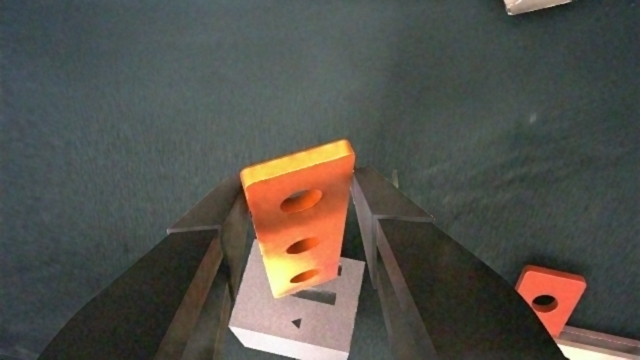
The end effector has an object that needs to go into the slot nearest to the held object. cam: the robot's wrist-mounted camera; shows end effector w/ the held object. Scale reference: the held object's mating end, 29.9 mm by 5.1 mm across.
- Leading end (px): (304, 283)
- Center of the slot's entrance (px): (304, 292)
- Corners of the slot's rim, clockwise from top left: (275, 279), (337, 292), (334, 305), (271, 291)
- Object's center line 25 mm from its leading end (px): (303, 265)
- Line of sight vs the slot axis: 15 degrees
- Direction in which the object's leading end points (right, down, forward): [-0.02, 0.48, 0.88]
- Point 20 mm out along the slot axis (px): (303, 280)
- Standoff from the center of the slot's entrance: 0.017 m
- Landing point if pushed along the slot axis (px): (305, 293)
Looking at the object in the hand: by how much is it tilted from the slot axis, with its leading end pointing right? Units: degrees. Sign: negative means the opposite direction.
-1
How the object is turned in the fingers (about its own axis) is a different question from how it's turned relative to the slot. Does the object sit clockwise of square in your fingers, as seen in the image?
No
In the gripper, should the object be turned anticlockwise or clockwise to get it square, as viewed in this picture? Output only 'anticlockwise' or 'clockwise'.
clockwise
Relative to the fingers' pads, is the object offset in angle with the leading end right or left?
Left
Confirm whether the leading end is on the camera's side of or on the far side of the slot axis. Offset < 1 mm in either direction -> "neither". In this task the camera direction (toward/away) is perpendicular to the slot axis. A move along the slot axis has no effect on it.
neither
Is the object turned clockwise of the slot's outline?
No.
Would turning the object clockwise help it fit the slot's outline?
Yes.
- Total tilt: 1 degree
